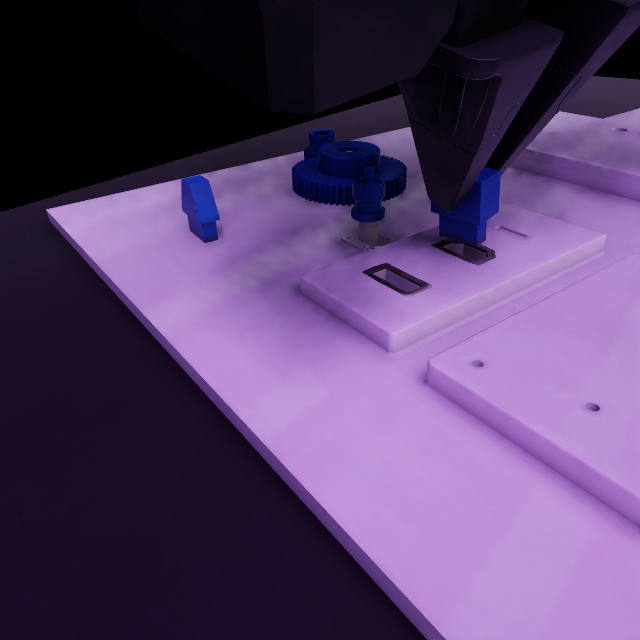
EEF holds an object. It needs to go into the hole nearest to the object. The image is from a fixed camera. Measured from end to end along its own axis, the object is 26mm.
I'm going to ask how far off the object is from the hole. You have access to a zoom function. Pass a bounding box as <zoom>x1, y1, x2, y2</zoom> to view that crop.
<zoom>410, 160, 530, 280</zoom>
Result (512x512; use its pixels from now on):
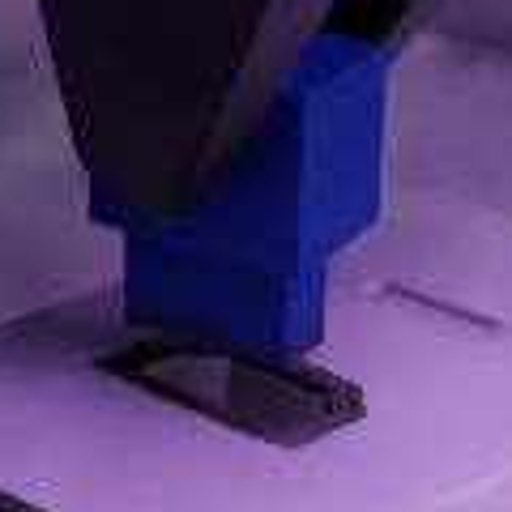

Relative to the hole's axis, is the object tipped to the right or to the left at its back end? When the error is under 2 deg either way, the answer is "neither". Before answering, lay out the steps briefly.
Bottom at (229, 325)
10 mm back along its center line: (230, 223)
If it were straight, that would be at (241, 218)
The difference has a component of 10.1 px to the left
At about 11.98 px/mm, that's 10.1 / 11.98 = 0.8 mm
Its back end leans asin(0.8 / 10) = 5° that way, so its bottom points to the right
Final answer: Left

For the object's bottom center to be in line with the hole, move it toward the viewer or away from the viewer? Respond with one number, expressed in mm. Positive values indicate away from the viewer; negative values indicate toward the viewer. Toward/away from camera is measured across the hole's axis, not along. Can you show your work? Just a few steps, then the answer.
Bottom at (229, 325), hole at (241, 382)
Gap along the axis ≈ 6.4 mm
Pushed straight in, it lands at (221, 392)
Its miss has a component of 11.3 px toward the viewer
Scale that way ≈ 4.66 px/mm
Offset = 11.3 / 4.66 = 2.4 mm
Final answer: 2.4

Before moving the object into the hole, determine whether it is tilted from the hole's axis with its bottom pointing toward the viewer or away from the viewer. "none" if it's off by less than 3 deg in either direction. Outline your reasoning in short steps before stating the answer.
Bottom at (229, 325)
10 mm back along its center line: (230, 223)
If it were straight, that would be at (241, 218)
The difference has a component of 5.1 px toward the viewer
At about 4.22 px/mm, that's 5.1 / 4.22 = 1.2 mm
Its back end leans asin(1.2 / 10) = 7° that way, so its bottom points away from the viewer
Final answer: Away
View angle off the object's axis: 60 deg
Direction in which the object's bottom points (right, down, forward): [0.14, 0.79, 0.60]
